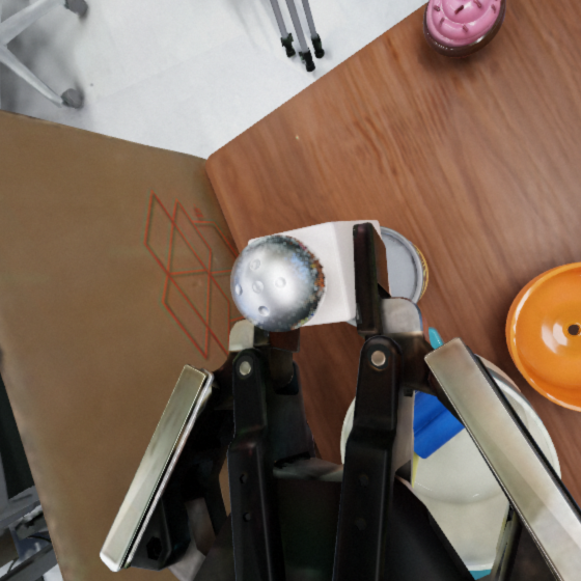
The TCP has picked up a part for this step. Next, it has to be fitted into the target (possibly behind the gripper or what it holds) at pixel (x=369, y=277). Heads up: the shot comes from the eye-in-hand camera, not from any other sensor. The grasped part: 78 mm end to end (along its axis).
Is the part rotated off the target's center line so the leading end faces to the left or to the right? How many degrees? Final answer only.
Left, 1°

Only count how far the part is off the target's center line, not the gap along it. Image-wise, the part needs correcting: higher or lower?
Lower

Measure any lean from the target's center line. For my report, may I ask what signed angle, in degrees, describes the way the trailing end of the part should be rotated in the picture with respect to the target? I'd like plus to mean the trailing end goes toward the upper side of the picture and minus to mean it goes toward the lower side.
+3°

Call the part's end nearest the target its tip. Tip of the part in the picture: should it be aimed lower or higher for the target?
lower
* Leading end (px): (347,266)
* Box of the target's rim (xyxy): [325, 230, 416, 323]
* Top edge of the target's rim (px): (369,230)
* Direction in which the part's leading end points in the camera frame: [0.32, -0.09, 0.94]
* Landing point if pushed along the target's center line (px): (379,265)
